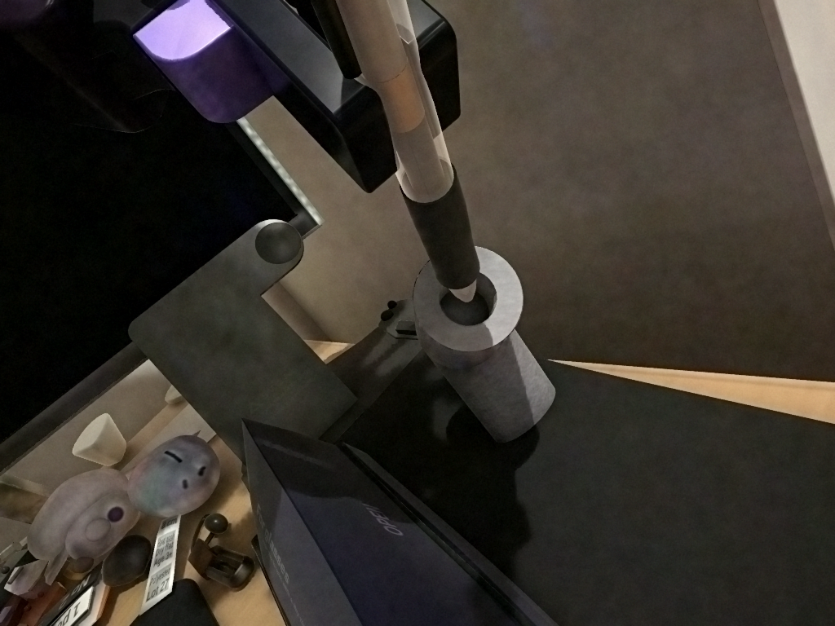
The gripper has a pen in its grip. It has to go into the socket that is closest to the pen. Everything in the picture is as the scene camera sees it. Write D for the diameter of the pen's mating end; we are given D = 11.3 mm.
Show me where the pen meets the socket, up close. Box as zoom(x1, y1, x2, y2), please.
zoom(410, 230, 540, 360)
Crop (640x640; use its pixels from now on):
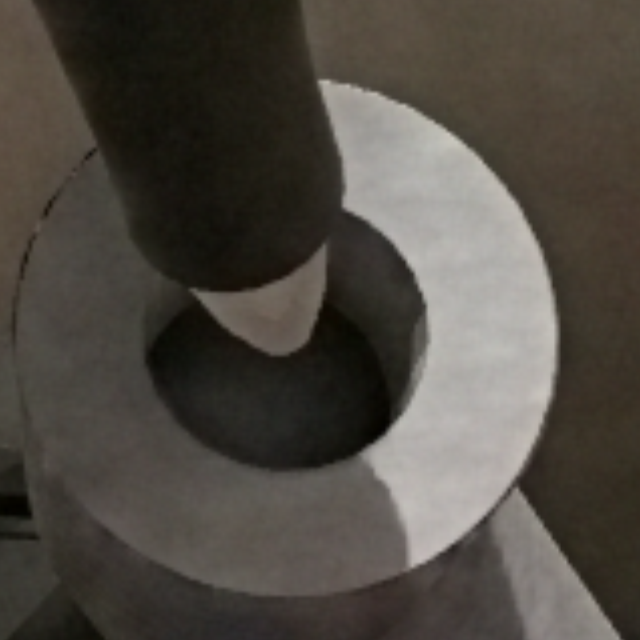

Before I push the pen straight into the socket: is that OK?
Not yet. Swing the pen's back end 14 deg to the right and 4 deg toward the viewer, pivoting on its leading end. Then push it straight in.
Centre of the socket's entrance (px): (285, 331)
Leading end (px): (280, 326)
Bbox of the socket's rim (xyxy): [141, 195, 429, 471]
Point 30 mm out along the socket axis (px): (334, 168)
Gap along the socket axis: 2 mm
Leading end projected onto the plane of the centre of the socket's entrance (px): (277, 336)
